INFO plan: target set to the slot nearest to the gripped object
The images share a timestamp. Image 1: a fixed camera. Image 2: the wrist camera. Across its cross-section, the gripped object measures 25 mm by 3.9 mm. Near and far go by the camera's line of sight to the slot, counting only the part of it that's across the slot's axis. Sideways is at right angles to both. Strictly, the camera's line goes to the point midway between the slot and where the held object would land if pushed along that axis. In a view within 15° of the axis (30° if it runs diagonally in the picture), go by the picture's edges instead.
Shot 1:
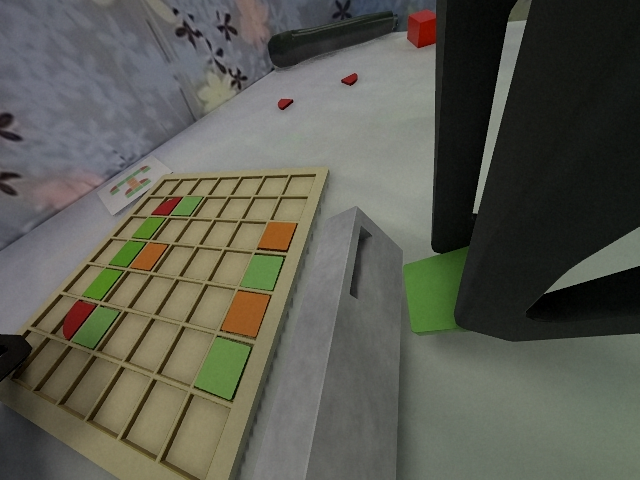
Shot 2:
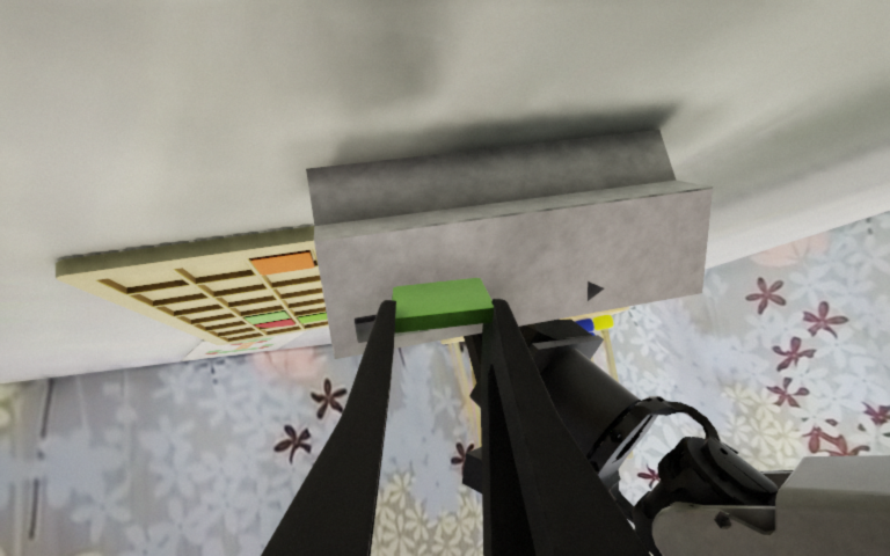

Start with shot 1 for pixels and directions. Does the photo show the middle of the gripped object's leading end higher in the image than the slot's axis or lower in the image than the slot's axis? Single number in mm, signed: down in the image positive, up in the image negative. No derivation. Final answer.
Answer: 15.1

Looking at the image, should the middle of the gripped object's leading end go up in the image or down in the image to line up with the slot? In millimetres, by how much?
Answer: 15.1 mm up

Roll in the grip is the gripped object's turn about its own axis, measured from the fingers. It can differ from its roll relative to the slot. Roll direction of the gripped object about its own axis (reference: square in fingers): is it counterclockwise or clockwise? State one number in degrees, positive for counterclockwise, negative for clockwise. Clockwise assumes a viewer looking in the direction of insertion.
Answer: 10

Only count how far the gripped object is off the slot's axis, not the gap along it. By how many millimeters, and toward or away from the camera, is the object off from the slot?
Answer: 7.4 mm away from the camera.

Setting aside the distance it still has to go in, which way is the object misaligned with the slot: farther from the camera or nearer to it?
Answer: Farther

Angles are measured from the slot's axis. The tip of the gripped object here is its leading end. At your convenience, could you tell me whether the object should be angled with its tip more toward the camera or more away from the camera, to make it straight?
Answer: Away

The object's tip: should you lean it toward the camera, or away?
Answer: away

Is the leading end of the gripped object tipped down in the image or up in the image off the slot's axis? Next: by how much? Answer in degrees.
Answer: 7° down

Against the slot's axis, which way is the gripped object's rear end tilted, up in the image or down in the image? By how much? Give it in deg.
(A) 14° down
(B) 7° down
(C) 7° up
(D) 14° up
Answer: C
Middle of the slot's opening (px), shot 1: (362, 261)
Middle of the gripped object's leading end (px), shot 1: (408, 297)
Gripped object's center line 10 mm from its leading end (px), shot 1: (438, 291)
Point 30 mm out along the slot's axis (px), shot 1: (448, 242)
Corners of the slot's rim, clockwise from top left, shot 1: (360, 225), (372, 236), (364, 303), (349, 294)
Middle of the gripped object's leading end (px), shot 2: (437, 288)
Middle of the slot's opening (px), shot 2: (403, 322)
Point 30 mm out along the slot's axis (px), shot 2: (421, 368)
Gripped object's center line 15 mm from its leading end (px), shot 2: (441, 306)
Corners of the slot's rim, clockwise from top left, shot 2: (353, 318), (448, 302), (450, 327), (357, 343)
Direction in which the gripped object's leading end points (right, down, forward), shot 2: [-0.08, -0.29, 0.95]
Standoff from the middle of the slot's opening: 11.2 mm
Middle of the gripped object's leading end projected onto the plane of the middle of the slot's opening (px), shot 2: (429, 276)
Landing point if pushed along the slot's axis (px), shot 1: (380, 299)

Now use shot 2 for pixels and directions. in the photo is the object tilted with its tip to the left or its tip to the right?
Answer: right

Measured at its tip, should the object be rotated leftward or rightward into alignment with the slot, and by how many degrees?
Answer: Leftward, 7°

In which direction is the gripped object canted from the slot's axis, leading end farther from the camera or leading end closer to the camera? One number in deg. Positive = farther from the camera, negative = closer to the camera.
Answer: 5

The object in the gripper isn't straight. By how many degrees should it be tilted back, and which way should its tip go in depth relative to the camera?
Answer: 5°, tip toward the camera
